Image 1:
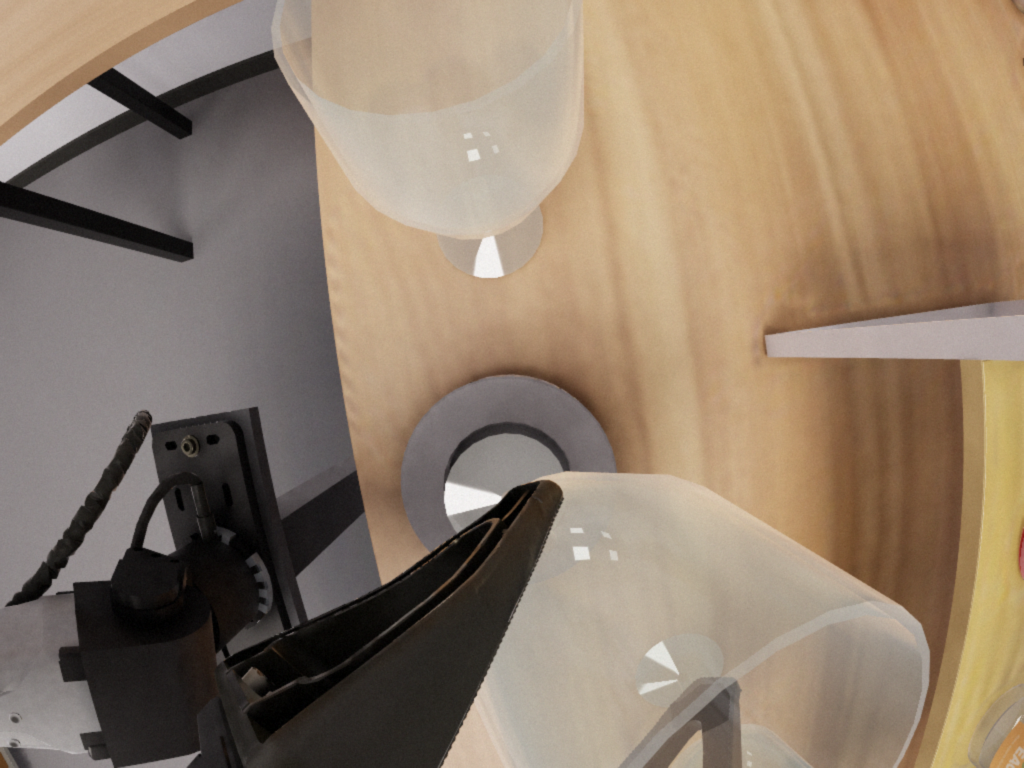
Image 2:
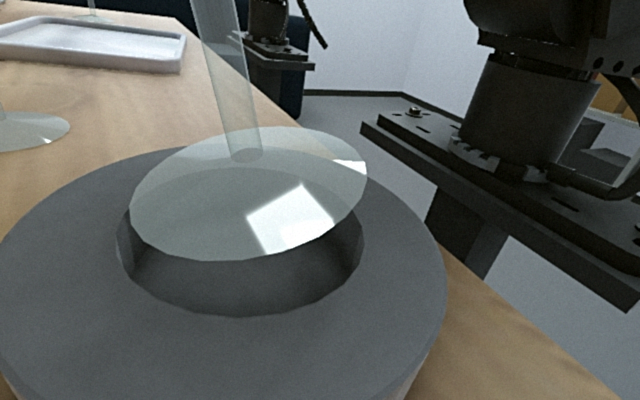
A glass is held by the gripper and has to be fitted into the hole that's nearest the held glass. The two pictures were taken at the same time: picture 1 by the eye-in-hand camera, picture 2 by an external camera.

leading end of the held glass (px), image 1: (507, 495)
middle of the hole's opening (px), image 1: (508, 486)
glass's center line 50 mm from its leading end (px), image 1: (532, 525)
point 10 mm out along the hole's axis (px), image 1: (507, 491)
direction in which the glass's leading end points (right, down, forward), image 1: [-0.20, -0.03, 0.98]
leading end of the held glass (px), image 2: (252, 175)
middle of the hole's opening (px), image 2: (250, 220)
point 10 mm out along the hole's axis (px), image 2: (251, 190)
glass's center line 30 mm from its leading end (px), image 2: (224, 53)
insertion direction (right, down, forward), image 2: [-0.15, 0.84, 0.52]
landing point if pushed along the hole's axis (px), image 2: (250, 218)
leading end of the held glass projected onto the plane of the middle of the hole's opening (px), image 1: (508, 488)
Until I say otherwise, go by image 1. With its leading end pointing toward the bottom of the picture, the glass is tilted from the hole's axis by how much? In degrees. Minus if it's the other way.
+1
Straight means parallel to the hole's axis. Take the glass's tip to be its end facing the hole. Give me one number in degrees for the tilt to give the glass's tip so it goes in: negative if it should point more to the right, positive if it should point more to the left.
-13°
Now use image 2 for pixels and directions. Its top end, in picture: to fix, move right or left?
right
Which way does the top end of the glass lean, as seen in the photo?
Left
